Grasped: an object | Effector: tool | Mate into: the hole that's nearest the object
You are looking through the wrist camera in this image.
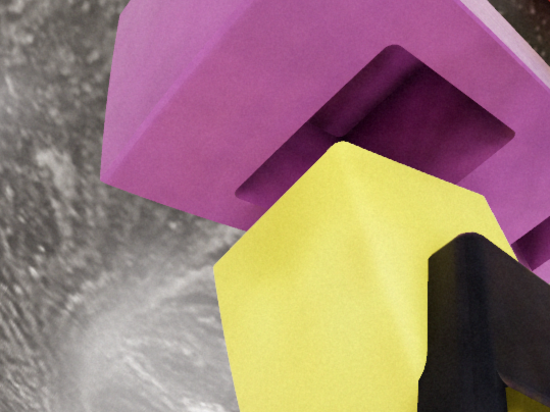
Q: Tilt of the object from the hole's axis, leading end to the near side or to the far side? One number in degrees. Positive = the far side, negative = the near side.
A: 0

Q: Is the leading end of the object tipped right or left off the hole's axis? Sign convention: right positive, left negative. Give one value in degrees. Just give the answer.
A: 0

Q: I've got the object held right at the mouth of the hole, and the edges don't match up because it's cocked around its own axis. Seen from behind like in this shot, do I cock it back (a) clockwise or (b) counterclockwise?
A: a

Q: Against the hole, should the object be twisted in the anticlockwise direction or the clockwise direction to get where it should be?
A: clockwise

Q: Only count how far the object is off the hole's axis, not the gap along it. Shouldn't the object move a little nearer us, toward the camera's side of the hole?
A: Yes

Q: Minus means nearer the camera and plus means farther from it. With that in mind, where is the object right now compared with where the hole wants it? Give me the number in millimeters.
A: +1.9 mm
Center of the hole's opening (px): [383, 164]
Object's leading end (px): [351, 234]
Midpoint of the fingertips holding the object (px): [408, 347]
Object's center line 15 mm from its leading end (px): [382, 322]
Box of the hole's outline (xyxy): [230, 40, 518, 243]
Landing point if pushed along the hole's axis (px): [336, 189]
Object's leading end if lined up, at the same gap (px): [402, 208]
